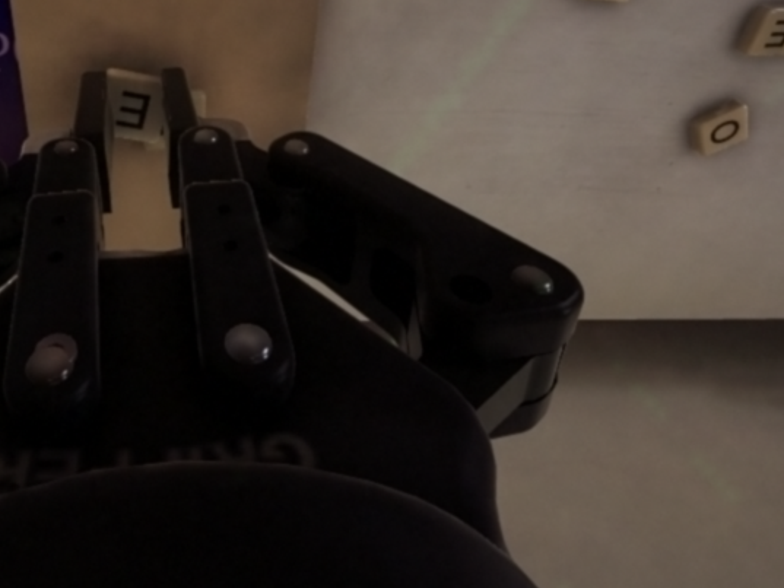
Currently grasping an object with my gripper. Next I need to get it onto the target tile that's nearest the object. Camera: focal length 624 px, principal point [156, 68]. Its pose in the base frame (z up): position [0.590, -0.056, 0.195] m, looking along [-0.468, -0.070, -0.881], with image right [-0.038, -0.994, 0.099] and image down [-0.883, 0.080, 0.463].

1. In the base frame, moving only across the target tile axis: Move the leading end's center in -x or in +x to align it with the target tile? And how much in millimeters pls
12 mm -x
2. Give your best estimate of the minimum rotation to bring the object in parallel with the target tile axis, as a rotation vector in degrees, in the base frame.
[2, -5, 0]
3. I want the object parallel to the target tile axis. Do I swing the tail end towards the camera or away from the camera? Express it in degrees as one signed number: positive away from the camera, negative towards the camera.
6
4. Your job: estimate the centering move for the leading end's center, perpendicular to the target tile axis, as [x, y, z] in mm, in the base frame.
[-12.0, -12.9, 0.0]
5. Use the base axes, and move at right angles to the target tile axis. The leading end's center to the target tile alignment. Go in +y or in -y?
-y
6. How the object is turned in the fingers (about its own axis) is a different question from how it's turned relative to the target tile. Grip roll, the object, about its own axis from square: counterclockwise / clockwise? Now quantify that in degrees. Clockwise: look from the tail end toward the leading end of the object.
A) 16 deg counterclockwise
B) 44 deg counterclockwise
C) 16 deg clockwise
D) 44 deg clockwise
C
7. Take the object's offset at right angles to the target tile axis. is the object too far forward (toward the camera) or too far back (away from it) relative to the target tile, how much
too far forward, 13 mm
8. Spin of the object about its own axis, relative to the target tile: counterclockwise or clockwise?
Clockwise
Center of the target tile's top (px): [175, 123]
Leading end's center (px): [132, 102]
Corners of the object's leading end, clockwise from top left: [106, 66], [172, 78], [157, 136], [93, 125]
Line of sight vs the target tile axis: 34 deg
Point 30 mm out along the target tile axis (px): [189, 184]
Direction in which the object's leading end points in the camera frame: [-0.06, -0.38, 0.92]
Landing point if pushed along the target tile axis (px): [131, 93]
